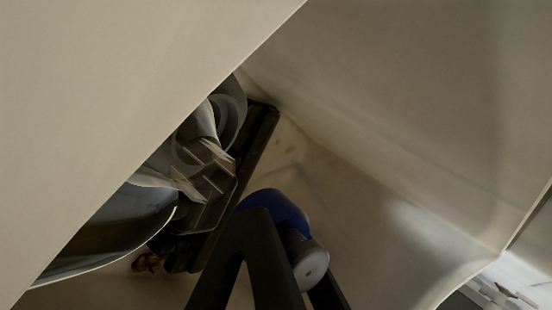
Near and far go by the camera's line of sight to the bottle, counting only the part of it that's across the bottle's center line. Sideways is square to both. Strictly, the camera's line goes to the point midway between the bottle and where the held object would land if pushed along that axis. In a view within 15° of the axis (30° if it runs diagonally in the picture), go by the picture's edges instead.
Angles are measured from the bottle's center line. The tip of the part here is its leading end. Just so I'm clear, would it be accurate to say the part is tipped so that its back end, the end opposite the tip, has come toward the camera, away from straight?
Yes
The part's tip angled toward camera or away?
away
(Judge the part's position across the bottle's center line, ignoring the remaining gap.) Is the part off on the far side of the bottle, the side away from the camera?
Yes
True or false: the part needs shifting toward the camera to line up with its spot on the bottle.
True
